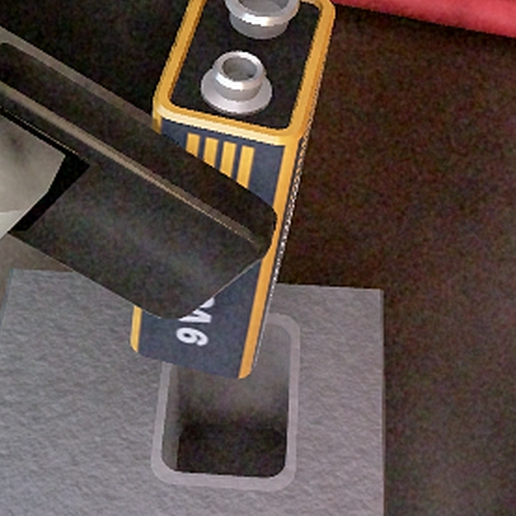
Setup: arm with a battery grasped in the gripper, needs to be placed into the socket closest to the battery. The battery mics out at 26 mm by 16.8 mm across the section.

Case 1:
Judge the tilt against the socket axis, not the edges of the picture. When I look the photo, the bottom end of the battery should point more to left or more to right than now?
right
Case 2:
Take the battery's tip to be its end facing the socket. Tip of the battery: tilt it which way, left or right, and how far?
6.2° to the right
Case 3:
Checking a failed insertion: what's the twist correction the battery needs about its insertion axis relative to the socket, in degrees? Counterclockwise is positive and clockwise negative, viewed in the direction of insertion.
8.6°
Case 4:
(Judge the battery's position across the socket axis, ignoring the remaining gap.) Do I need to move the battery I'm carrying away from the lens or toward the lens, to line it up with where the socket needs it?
I need to move it toward the lens.
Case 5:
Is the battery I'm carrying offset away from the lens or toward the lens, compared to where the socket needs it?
It's offset away from the lens.
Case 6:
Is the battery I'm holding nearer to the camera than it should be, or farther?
It's farther than it should be.
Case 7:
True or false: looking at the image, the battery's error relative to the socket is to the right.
False
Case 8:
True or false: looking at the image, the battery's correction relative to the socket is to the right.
True
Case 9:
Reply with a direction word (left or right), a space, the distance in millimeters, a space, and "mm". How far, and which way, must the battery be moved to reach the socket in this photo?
right 2.6 mm
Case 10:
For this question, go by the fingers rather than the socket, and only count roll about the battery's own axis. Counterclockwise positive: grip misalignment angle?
-3.9°
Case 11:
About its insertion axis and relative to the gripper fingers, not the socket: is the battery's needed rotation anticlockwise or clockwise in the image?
anticlockwise
